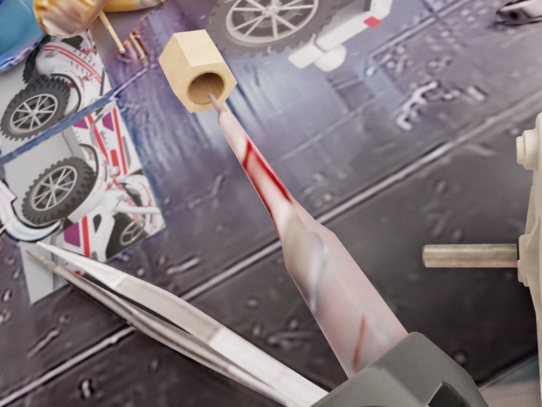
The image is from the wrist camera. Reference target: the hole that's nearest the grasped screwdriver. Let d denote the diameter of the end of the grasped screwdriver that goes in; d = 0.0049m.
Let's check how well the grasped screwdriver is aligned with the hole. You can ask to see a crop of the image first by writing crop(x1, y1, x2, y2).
crop(150, 50, 270, 170)
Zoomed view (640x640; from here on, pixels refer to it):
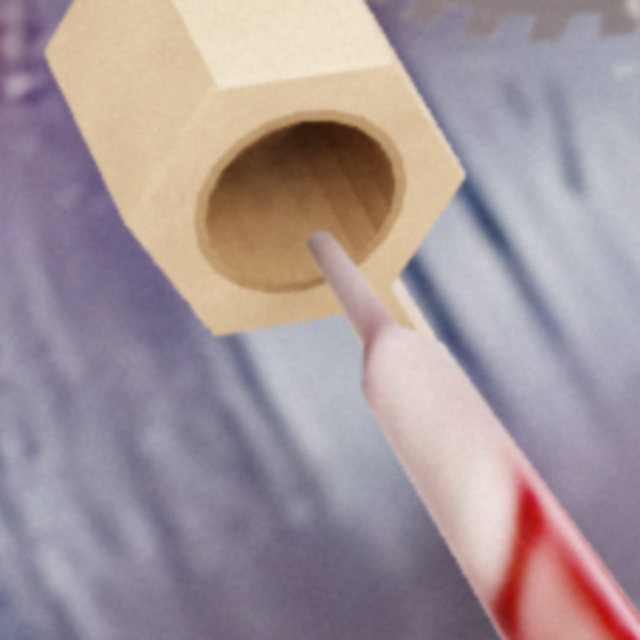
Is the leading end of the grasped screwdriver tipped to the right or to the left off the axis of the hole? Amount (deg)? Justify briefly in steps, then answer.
Leading end at [317, 238]
20 mm back along its center line: [479, 487]
If it were straight, that would be at [449, 485]
The difference has a component of 25.7 px to the right
At about 20.47 px/mm, that's 25.7 / 20.47 = 1.3 mm
Its back end leans asin(1.3 / 20) = 4° that way, so its leading end points to the left
Answer: 4 degrees left
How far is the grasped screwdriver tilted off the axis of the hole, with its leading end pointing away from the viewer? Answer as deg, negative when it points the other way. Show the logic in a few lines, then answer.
If it were straight, the grasped screwdriver would be seen about 42° from end-on
It's seen about 45° from end-on
Its back end leans 45 - 42 = 3° away from the viewer, so its leading end points toward the viewer
Answer: -3
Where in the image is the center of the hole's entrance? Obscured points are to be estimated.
[301, 203]
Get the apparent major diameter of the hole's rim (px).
198
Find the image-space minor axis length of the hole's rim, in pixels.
152
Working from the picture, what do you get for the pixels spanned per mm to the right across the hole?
18.9
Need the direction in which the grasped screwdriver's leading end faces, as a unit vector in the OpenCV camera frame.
[-0.45, -0.71, 0.55]
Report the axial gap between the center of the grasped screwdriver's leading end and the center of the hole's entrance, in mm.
3.0
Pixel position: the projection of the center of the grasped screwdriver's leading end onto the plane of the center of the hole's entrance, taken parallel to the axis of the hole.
[299, 204]
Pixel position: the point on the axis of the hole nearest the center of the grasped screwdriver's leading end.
[319, 238]
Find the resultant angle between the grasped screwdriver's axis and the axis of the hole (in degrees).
5
